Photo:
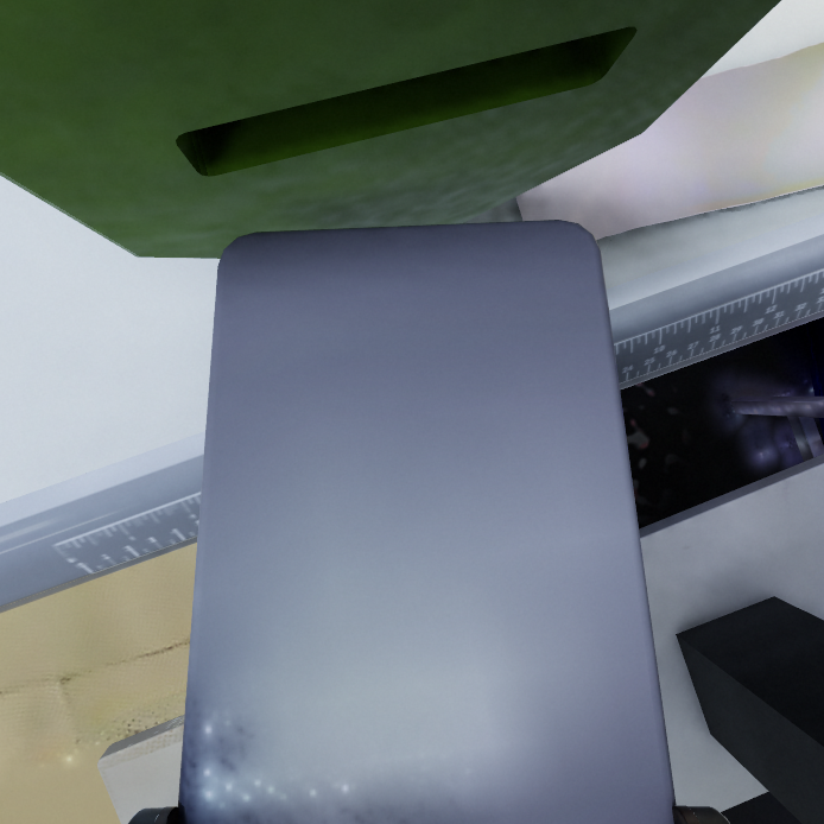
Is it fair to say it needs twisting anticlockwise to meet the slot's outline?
No

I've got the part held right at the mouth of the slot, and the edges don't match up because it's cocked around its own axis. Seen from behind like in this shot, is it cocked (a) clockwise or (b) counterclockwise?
b

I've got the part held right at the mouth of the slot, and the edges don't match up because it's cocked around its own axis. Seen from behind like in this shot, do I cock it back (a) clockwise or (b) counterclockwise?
a

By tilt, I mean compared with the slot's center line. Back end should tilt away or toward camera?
away

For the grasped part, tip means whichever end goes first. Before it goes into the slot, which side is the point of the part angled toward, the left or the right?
It's angled toward the right.

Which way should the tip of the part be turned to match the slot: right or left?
Left

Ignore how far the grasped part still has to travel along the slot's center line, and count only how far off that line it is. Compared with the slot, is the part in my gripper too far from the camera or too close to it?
It's too far from the camera.

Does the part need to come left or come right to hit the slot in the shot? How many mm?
Right, 7 mm
